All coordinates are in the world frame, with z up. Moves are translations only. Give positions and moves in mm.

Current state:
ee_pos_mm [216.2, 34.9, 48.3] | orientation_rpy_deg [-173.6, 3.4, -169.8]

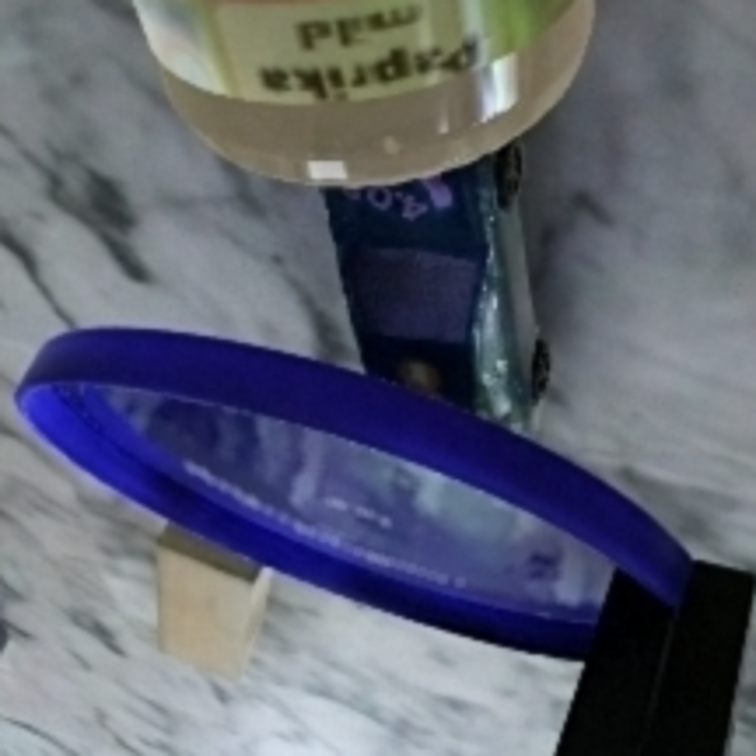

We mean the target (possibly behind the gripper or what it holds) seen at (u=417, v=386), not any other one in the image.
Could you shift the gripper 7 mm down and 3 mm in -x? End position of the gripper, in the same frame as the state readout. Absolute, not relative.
[213.2, 34.9, 41.3]
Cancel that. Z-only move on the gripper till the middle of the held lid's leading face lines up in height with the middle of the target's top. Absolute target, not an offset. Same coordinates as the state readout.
[216.2, 34.9, 29.4]
